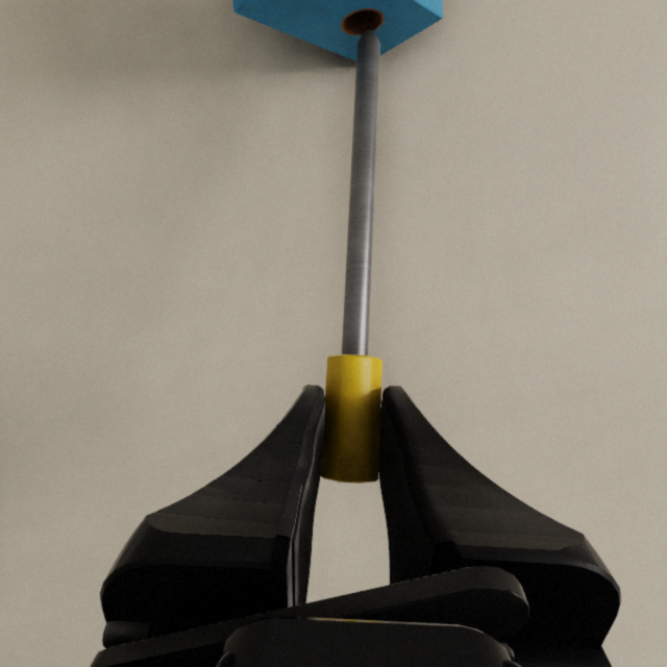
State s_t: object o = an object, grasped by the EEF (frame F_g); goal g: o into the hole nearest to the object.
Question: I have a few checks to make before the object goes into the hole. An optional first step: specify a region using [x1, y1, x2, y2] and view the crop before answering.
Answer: [270, 0, 450, 180]
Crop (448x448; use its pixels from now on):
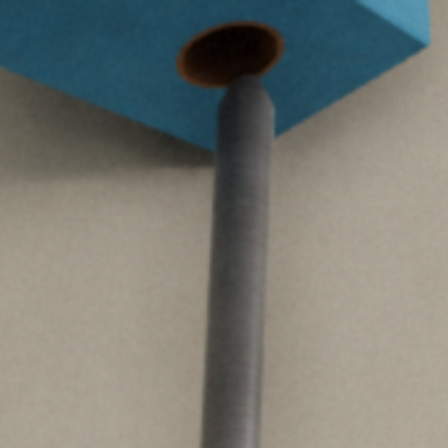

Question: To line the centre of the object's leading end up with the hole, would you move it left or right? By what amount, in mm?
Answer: left, 2 mm

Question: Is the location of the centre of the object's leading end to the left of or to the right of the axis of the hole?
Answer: right

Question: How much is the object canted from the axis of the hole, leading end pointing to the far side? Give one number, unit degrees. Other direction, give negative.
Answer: 19.9

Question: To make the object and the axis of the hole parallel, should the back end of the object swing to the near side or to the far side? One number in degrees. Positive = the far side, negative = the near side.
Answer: 19.9

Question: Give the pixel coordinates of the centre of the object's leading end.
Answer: [246, 89]

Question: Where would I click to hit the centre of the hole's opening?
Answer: [229, 56]

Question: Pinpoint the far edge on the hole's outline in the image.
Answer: [232, 83]

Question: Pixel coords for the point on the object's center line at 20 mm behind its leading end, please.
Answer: [241, 212]

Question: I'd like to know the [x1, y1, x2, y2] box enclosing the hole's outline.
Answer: [182, 25, 278, 84]

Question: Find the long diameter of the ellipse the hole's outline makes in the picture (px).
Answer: 98 px

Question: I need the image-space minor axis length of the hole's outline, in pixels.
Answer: 56 px

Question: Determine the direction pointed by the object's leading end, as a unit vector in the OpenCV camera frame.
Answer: [0.05, -0.98, 0.19]

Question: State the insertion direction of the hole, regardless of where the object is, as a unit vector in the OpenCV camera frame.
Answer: [-0.12, -0.98, -0.14]

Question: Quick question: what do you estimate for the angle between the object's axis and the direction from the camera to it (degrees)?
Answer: 43.5°

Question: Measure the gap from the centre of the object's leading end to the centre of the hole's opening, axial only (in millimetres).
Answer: 4 mm

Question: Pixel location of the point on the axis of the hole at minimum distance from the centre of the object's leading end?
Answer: [233, 90]

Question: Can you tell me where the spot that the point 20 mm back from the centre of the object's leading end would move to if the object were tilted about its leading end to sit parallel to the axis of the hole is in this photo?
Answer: [261, 239]

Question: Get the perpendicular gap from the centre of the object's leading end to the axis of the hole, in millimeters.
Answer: 2 mm
